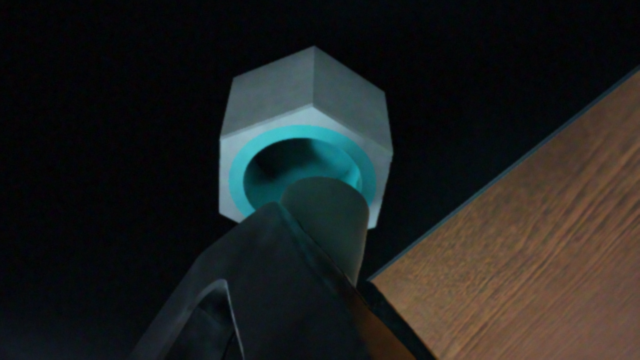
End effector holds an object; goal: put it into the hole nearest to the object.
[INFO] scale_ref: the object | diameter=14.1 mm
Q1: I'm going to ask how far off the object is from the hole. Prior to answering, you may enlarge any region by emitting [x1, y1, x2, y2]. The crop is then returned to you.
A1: [160, 30, 450, 320]
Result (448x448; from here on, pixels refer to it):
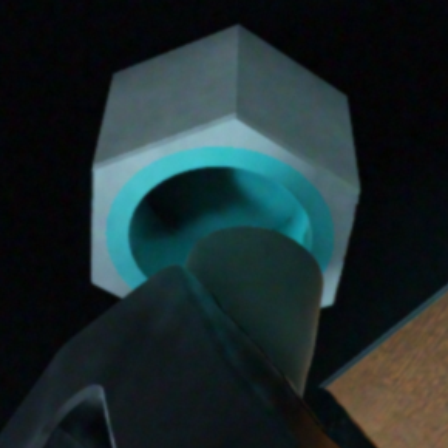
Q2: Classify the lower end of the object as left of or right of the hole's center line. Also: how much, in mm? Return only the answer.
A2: right, 4 mm
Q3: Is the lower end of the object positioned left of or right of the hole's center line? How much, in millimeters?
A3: right, 4 mm
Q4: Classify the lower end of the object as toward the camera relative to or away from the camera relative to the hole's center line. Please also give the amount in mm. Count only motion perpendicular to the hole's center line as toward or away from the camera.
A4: 0 mm
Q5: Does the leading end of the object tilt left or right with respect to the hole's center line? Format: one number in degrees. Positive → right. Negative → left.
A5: 9
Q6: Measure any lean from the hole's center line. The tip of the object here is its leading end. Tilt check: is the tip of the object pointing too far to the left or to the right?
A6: right
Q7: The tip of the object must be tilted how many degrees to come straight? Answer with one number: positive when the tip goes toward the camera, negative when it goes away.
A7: -4°
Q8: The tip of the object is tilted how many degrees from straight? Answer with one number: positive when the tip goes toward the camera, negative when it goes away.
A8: +4°
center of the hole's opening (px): (220, 241)
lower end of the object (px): (254, 274)
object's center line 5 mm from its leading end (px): (246, 310)
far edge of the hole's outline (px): (219, 307)
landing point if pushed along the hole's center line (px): (254, 242)
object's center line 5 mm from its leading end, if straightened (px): (254, 308)
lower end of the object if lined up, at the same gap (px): (218, 272)
